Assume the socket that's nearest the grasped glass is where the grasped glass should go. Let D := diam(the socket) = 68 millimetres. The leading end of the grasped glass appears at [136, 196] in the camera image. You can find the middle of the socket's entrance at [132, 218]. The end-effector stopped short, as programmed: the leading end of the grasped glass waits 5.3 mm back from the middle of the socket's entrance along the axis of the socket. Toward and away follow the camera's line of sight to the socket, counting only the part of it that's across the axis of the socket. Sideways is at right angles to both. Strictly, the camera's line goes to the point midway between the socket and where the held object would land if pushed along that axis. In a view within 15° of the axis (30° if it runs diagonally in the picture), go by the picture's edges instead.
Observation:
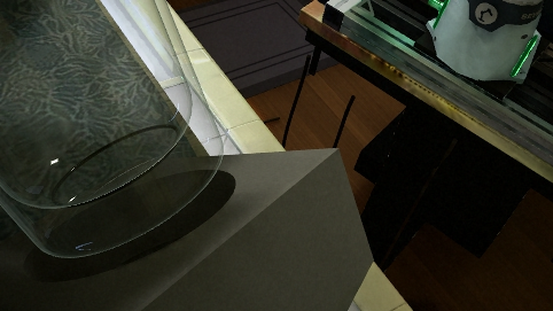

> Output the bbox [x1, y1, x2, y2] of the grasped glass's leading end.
[47, 142, 223, 261]
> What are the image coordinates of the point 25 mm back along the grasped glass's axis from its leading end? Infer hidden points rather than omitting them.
[94, 128]
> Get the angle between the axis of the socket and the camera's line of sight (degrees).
72 degrees
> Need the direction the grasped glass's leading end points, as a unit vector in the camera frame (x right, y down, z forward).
[0.38, 0.82, 0.43]
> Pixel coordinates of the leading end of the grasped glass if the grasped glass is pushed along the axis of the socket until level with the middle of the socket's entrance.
[142, 210]
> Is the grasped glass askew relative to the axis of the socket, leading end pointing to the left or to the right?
Right
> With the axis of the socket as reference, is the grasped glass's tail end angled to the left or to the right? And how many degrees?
Left, 7 degrees
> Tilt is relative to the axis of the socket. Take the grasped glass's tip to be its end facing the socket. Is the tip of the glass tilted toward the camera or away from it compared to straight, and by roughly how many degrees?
Away from the camera, 5°
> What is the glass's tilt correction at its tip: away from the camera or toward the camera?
The tip needs 5° toward the camera.
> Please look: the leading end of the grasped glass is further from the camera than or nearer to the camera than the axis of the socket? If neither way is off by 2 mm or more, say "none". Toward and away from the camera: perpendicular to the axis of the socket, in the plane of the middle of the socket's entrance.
Further
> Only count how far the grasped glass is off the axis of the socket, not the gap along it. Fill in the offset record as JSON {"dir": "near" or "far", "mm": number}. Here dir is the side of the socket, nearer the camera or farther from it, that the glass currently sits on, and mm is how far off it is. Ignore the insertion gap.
{"dir": "far", "mm": 3.0}
